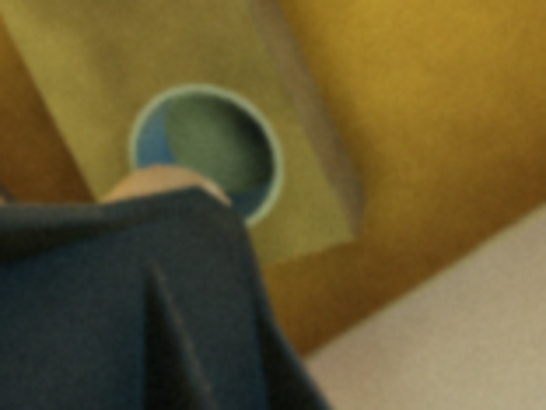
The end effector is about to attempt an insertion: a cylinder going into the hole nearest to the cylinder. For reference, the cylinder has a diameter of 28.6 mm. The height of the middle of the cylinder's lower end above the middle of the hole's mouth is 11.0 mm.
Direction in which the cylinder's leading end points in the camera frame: [0.31, -0.27, 0.91]
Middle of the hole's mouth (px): [203, 161]
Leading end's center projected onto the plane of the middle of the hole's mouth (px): [189, 208]
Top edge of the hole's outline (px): [203, 92]
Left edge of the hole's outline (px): [135, 153]
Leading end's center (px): [172, 231]
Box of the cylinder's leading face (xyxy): [107, 164, 241, 295]

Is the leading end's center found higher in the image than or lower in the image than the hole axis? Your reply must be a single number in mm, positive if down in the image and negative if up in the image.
11.1

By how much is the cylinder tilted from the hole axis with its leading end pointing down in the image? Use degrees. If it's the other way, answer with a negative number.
1
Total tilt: 1 deg
